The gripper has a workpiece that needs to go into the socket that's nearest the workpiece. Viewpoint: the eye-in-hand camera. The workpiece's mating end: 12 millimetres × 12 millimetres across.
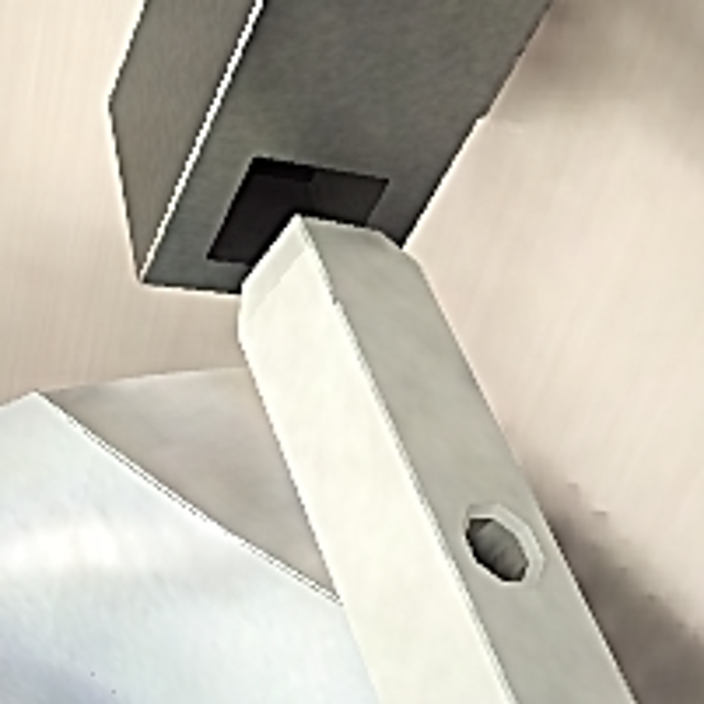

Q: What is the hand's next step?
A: Swing the workpiece's back end 7° left and 4° toward the camera, pivoting on its leading end. Turn it 11° counterclockwise, as seen from its back end. Move the workpiece 1.9 mm toward the camera. Then push it straight in.
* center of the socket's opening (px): (297, 219)
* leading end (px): (311, 256)
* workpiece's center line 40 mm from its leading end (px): (487, 658)
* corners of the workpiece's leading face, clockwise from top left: (293, 208), (386, 227), (327, 300), (234, 286)
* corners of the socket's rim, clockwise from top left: (253, 155), (390, 179), (337, 275), (205, 259)
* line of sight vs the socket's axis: 47°
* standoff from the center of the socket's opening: 3.0 mm
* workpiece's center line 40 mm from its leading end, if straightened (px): (422, 666)
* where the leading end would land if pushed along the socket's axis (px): (304, 232)
